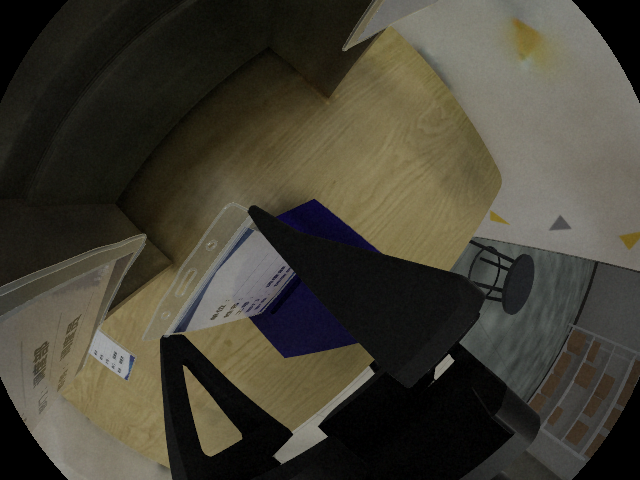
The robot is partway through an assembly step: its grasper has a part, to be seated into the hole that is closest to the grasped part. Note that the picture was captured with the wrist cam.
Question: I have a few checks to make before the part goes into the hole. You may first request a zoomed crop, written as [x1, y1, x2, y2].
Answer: [120, 170, 410, 460]
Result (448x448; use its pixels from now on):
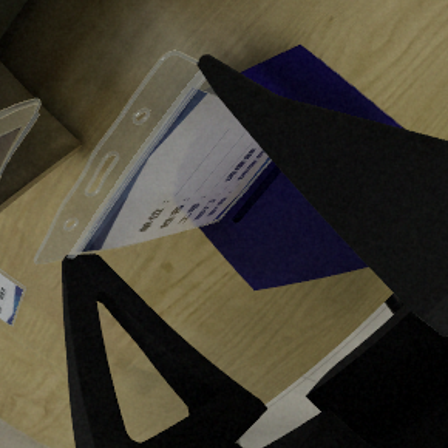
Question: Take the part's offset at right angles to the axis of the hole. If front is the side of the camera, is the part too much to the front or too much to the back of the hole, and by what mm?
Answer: Too much to the back, 4.3 mm.
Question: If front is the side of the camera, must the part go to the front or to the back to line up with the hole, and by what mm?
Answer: To the front, 4.3 mm.
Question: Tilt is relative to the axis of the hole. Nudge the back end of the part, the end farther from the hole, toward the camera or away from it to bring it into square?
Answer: Away from it
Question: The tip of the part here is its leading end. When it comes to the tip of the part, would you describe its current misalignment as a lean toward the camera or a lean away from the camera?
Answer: Away
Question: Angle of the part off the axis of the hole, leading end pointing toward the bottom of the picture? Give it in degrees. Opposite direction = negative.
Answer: 1
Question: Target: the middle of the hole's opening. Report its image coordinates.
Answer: (275, 172)
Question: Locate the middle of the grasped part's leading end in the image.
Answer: (261, 172)
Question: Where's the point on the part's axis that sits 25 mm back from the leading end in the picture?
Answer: (242, 172)
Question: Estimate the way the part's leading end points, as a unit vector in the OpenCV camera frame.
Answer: [0.24, 0.15, 0.96]
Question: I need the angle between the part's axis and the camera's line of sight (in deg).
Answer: 21
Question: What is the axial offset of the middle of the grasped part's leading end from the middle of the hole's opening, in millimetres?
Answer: 7.1
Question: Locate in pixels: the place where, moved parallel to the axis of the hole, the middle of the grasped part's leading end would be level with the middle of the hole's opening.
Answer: (267, 171)
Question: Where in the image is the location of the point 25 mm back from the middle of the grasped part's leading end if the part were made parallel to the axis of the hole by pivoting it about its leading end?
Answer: (236, 173)
